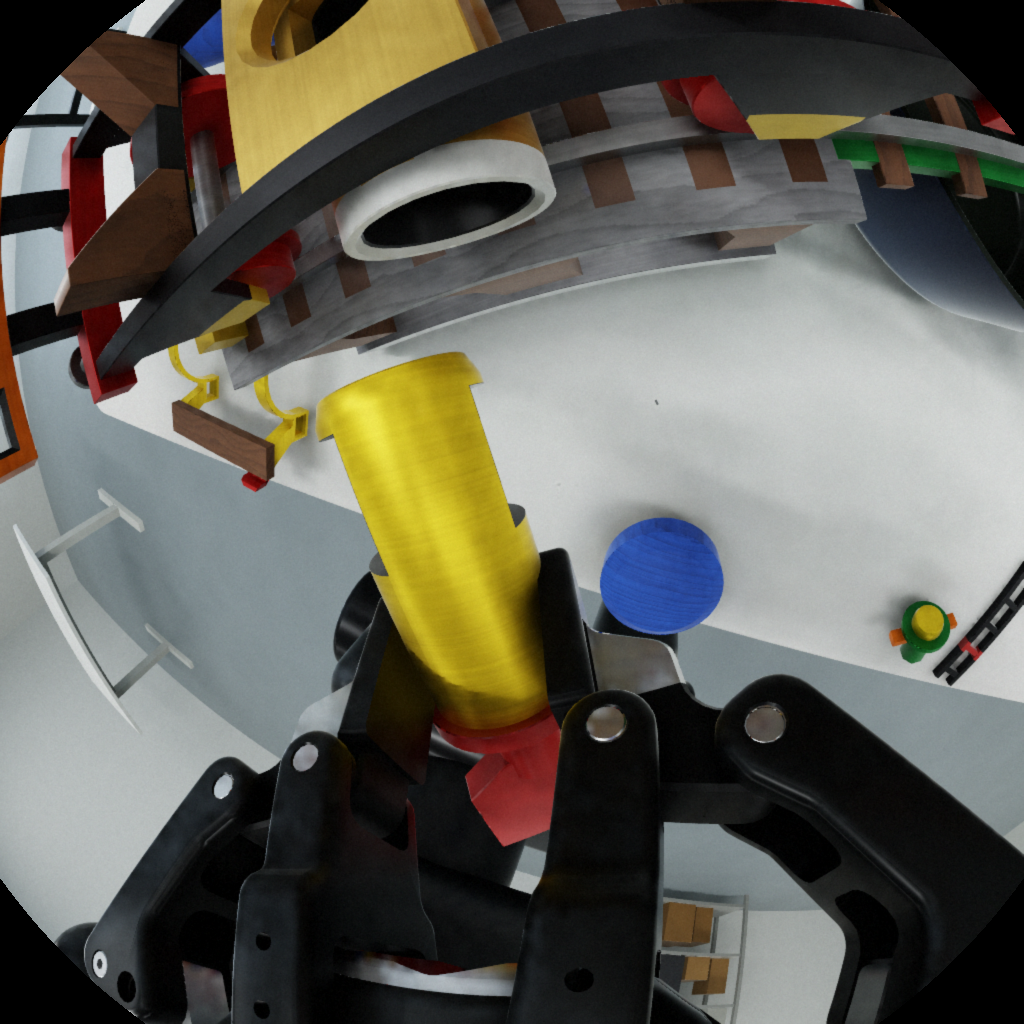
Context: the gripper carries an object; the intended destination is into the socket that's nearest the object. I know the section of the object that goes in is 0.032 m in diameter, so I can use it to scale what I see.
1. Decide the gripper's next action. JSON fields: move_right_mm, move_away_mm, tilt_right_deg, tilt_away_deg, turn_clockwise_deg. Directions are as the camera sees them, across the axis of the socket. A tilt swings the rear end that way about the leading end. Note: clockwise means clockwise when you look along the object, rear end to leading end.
{"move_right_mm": 18.8, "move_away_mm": 2.9, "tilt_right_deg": -1, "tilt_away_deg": 7, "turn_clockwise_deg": 0}

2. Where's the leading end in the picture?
(390, 378)

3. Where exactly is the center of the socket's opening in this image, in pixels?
(449, 221)

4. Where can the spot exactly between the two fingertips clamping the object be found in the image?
(483, 600)

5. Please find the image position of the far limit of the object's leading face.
(400, 382)

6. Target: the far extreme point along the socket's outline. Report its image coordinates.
(447, 243)

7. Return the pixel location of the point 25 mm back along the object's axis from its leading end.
(434, 504)

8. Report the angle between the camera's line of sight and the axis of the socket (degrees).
73

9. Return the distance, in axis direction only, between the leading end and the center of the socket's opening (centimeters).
2.6

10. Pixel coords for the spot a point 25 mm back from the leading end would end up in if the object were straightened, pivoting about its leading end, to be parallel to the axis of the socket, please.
(432, 500)

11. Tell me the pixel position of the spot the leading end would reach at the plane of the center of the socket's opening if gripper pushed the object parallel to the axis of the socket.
(350, 247)

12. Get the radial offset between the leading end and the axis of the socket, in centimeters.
1.9
